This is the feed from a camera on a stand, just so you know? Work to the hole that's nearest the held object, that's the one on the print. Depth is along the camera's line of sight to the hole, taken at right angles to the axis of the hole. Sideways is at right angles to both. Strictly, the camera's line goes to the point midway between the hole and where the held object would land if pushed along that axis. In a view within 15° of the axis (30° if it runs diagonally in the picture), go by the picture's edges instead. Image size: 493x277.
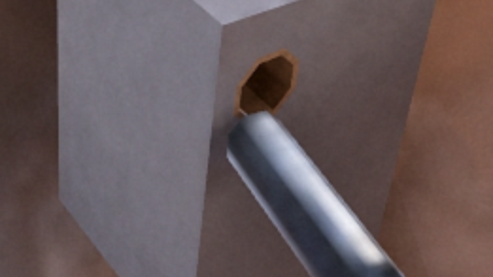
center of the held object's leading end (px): (252, 136)
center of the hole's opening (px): (266, 87)
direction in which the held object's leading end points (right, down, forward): [-0.34, -0.44, 0.83]
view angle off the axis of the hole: 54°
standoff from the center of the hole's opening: 1.5 mm
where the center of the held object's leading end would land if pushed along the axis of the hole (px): (244, 130)
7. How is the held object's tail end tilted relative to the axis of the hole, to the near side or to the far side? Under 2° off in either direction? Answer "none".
near side
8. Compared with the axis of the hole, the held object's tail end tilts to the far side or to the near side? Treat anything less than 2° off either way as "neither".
near side
